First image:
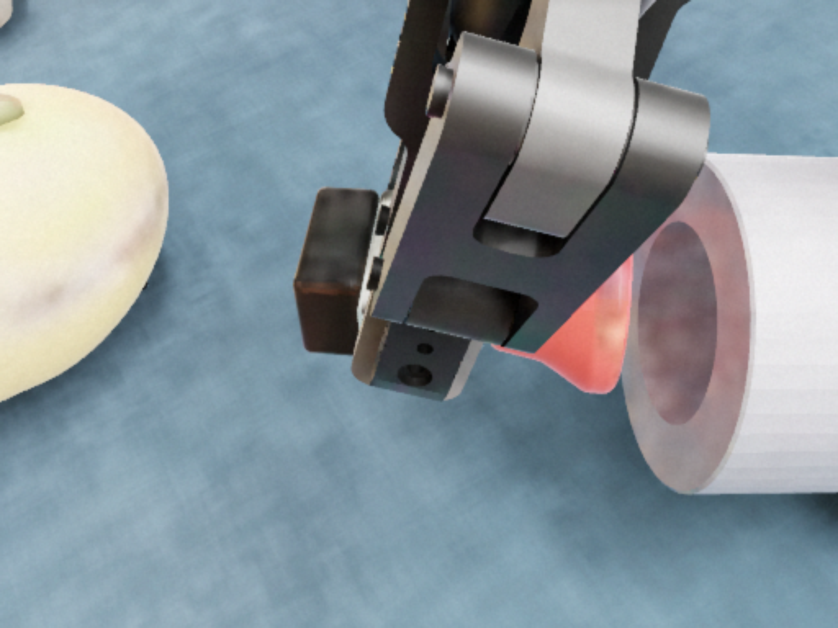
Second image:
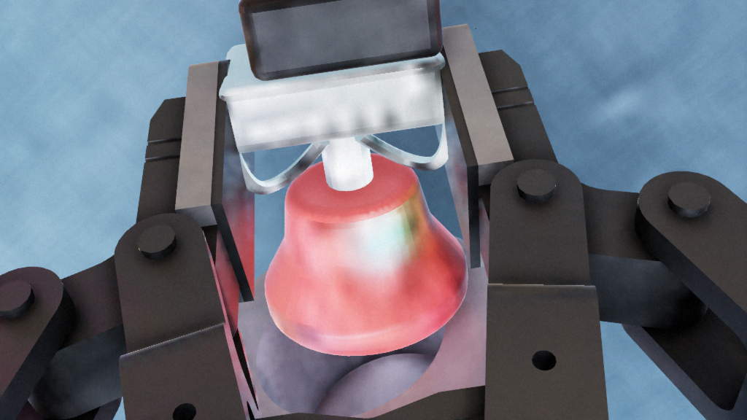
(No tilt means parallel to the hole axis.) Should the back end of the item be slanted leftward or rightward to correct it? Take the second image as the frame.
It should be slanted leftward.
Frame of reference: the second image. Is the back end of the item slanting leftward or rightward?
It slants rightward.
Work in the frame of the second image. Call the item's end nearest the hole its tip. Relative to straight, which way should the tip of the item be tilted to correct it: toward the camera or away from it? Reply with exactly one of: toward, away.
away
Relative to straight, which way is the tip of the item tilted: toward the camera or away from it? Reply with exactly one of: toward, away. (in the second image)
toward
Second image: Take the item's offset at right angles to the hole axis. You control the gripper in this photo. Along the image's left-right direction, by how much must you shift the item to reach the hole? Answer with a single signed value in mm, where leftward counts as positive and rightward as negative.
+7.1 mm
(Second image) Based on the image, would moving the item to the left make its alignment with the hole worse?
No
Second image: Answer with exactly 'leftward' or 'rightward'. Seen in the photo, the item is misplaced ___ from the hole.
rightward
